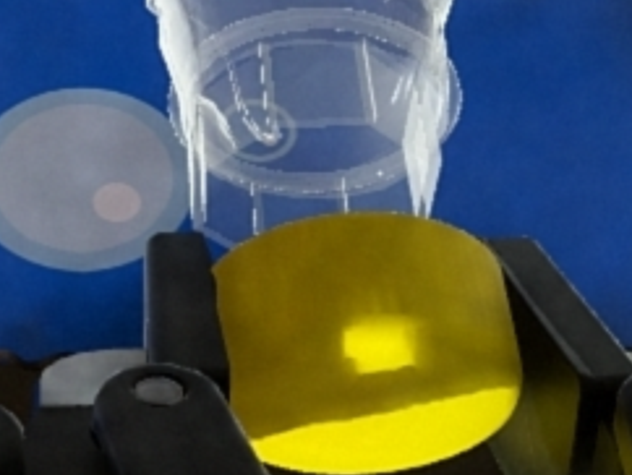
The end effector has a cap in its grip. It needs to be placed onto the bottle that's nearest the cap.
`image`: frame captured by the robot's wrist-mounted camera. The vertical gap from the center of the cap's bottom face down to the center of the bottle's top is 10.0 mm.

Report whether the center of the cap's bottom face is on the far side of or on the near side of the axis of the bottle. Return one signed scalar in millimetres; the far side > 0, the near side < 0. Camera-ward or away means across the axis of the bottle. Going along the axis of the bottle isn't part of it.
6.4
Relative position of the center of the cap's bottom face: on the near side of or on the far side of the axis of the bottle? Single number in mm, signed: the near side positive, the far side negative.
-6.4
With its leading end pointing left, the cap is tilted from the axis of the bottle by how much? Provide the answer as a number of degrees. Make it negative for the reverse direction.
1
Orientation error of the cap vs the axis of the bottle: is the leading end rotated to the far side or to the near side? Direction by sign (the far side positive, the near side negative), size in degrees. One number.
0
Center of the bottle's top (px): (313, 196)
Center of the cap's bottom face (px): (348, 294)
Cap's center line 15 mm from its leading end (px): (364, 409)
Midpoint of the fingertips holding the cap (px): (333, 299)
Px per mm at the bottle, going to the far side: 5.0
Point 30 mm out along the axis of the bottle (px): (339, 425)
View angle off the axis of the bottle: 54°
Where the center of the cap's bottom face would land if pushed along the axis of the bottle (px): (339, 224)
